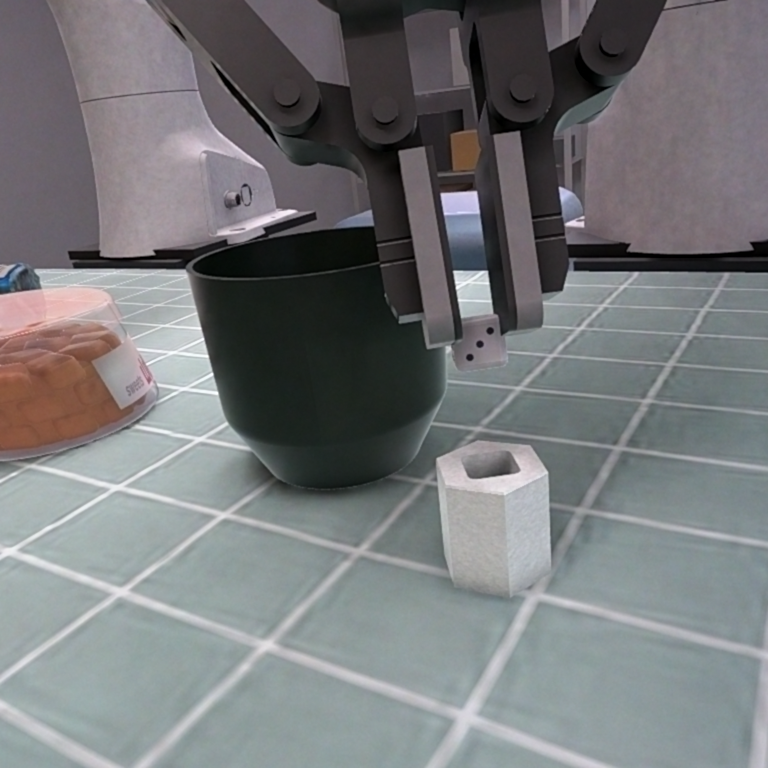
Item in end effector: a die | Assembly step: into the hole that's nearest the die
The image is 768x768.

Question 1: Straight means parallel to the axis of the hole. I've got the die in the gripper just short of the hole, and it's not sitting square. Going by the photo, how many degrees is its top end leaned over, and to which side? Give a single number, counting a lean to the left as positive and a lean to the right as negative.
3.8°
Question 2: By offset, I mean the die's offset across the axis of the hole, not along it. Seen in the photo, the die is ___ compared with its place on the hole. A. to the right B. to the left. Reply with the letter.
B
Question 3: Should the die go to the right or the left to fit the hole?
It should go to the right.
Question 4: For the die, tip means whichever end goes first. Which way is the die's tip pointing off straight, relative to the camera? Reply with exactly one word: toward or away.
toward
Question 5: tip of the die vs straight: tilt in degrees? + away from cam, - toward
-13.6°
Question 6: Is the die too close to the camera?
No.
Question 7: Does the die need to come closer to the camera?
Yes.
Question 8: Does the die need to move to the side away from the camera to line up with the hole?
No
